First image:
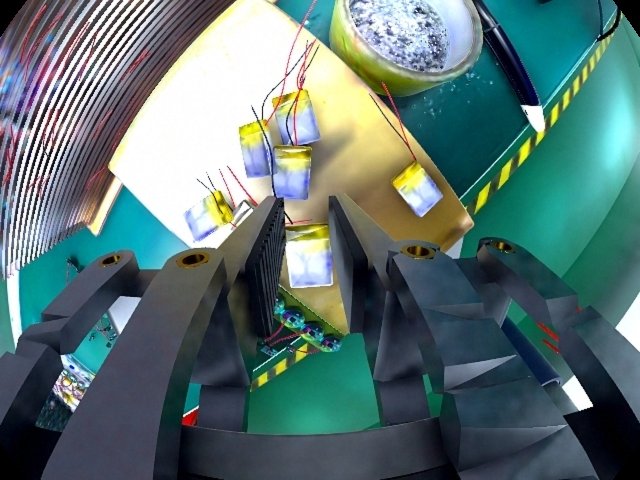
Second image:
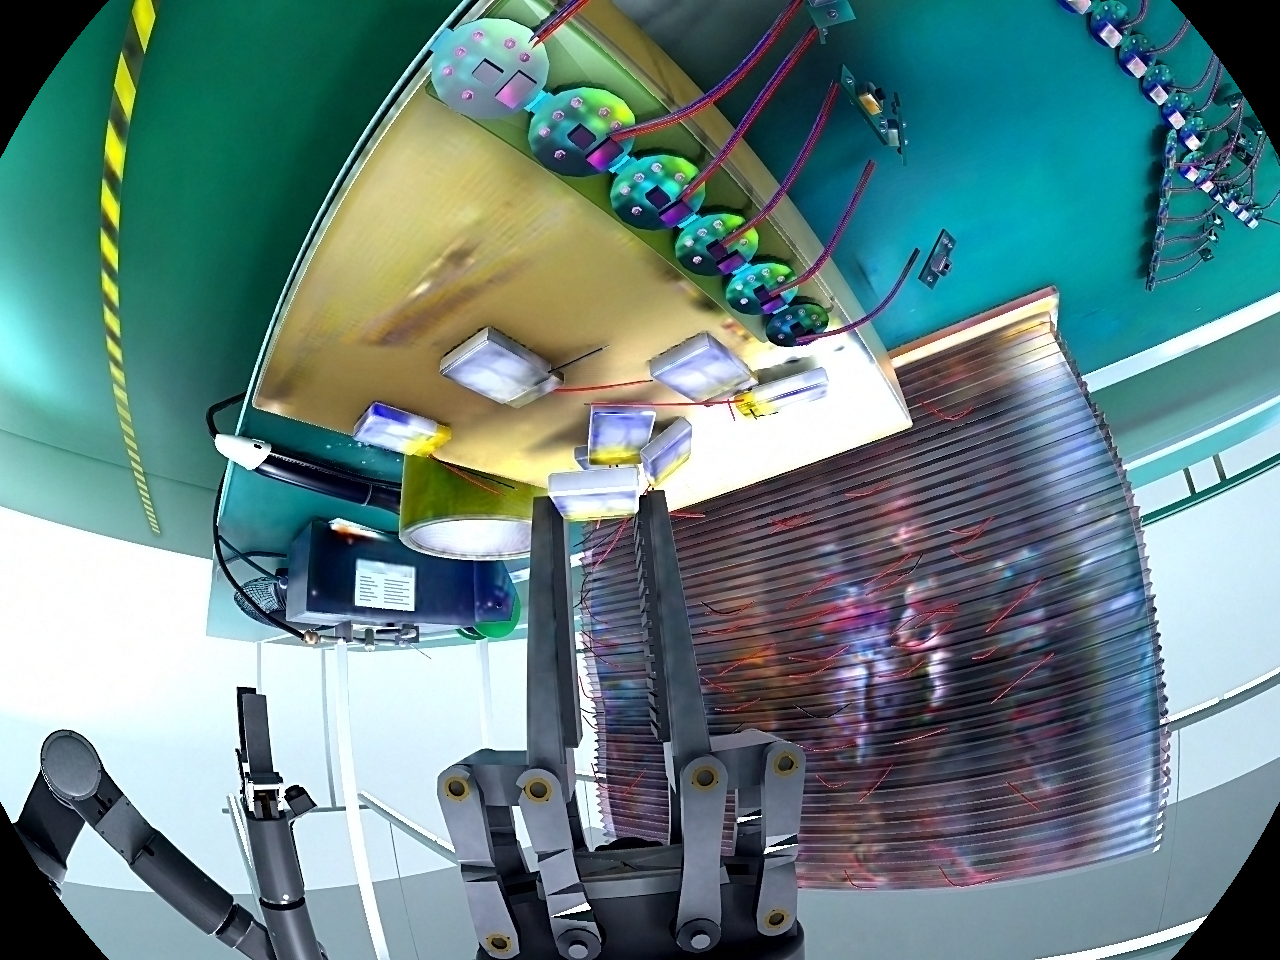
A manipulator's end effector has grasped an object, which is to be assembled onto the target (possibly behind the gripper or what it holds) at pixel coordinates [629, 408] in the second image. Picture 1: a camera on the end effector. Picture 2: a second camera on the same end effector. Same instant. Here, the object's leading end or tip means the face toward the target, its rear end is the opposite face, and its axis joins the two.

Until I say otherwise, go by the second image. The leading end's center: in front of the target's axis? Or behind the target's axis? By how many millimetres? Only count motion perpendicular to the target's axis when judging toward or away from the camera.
in front, 0.7 mm
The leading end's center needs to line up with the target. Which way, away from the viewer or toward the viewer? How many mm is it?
away, 0.7 mm
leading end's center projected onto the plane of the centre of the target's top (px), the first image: (286, 187)
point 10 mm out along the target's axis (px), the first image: (284, 189)
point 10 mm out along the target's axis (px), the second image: (632, 435)
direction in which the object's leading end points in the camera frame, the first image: [-0.05, -0.31, 0.95]
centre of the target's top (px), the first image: (285, 186)
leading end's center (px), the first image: (280, 201)
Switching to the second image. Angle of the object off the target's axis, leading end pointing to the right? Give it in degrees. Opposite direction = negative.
1
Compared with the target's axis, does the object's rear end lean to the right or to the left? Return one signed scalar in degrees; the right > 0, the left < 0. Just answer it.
-1
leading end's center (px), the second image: (638, 506)
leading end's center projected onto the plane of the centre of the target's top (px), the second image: (628, 406)
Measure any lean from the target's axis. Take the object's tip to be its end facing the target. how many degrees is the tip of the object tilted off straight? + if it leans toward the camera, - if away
+3°
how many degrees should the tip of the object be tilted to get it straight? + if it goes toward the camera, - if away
-3°
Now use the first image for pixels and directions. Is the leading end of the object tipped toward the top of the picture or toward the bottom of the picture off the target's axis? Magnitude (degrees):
down, 4°
